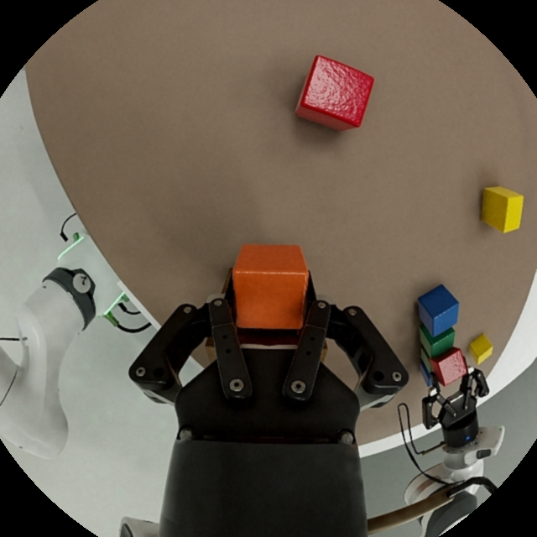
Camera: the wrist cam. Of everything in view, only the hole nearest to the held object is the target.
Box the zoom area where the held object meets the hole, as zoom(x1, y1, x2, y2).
zoom(210, 240, 350, 380)
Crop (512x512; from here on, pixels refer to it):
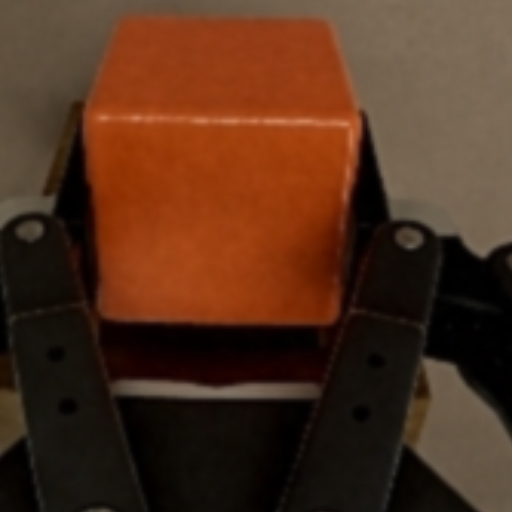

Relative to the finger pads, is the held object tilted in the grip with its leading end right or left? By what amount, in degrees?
0 deg

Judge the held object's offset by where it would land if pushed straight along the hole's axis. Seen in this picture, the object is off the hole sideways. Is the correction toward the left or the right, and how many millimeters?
Toward the left, 2.6 mm

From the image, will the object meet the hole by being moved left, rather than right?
Yes

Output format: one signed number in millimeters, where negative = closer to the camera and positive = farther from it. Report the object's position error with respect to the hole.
-2.2

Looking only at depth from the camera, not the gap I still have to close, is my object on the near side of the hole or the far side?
It's on the near side.

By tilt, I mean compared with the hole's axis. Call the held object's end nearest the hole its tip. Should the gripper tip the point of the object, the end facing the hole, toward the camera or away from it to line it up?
Away from it
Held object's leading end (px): [220, 256]
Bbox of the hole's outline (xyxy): [85, 201, 327, 349]
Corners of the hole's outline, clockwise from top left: [113, 201], [309, 204], [327, 349], [85, 344]
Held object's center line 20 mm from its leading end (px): [221, 181]
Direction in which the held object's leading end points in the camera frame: [-0.01, 0.89, 0.45]
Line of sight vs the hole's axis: 48 deg
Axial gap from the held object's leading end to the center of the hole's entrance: 5.9 mm
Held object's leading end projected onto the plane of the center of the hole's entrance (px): [220, 275]
